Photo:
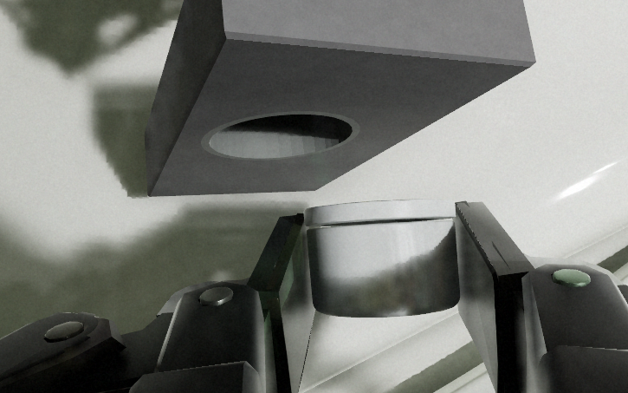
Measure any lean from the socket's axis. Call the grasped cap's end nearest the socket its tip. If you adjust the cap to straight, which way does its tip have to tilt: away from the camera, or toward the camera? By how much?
Away from the camera, 5 degrees

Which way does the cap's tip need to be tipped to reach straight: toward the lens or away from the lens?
Away from the lens, by 5°.

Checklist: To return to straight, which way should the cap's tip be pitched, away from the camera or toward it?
The tip should be pitched 5° away from the camera.

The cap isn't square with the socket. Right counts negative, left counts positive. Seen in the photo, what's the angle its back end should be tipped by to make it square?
-4°

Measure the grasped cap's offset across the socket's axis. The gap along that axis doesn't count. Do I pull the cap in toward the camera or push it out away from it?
Push it out away from the camera, 7.4 mm.

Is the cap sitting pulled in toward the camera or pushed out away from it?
Pulled in toward the camera, 7.4 mm.

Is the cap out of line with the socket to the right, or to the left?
right

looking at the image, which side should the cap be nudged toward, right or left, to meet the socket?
left

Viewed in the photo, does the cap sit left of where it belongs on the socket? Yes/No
No
